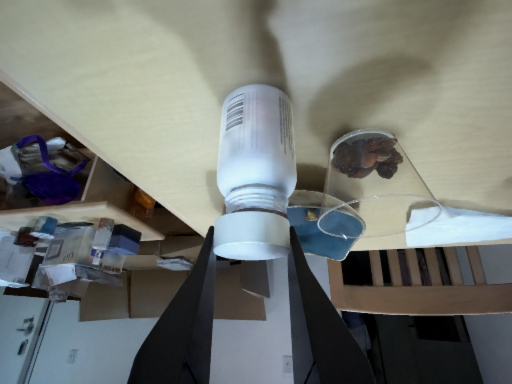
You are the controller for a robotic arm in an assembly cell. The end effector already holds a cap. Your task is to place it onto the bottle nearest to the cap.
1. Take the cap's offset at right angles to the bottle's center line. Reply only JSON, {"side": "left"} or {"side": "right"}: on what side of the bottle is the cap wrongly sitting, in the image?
{"side": "left"}

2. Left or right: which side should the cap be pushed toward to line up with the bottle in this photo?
right

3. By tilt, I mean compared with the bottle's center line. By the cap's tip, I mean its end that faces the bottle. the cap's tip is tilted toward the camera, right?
yes
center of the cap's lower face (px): (251, 224)
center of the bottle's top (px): (256, 221)
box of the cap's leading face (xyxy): [214, 210, 289, 234]
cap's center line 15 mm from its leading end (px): (251, 249)
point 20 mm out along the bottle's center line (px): (256, 254)
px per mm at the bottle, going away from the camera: 0.6
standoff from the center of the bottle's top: 0.0014 m
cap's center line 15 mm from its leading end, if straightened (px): (251, 249)
